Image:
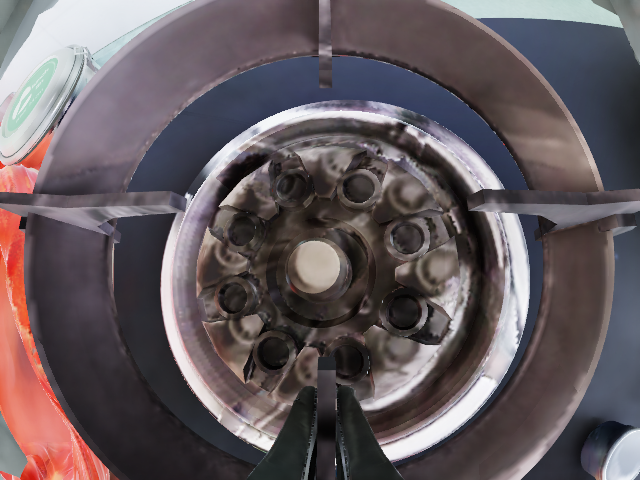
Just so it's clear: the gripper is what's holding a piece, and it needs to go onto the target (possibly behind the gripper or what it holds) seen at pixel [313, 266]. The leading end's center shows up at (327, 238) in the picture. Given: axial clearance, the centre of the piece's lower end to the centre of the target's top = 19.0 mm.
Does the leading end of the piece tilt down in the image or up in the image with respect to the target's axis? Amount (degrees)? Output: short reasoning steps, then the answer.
Leading end at (327, 238)
50 mm back along its center line: (326, 191)
If it were straight, that would be at (297, 194)
The difference has a component of 2.1 px up in the image
At about 3.24 px/mm, that's 2.1 / 3.24 = 0.6 mm
Its tail end leans asin(0.6 / 50) = 1° that way, so its leading end points down in the image
=> Down, 1°
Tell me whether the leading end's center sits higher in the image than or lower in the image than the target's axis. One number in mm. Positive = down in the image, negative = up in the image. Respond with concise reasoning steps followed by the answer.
Leading end at (327, 238), target at (313, 266)
Gap along the axis ≈ 19.0 mm
Pushed straight on, it lands at (333, 247)
Its miss has a component of 18.2 px up in the image
Scale that way ≈ 2.02 px/mm
Offset = 18.2 / 2.02 = 9.0 mm
=> -9.0
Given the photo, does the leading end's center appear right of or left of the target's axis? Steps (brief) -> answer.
Leading end at (327, 238), target at (313, 266)
Gap along the axis ≈ 19.0 mm
Pushed straight on, it lands at (333, 247)
Its miss has a component of 20.7 px right
Scale that way ≈ 2.03 px/mm
Offset = 20.7 / 2.03 = 10.2 mm
=> Right
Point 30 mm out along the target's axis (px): (297, 254)
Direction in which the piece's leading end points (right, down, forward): [0.03, 0.26, 0.97]
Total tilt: 9°
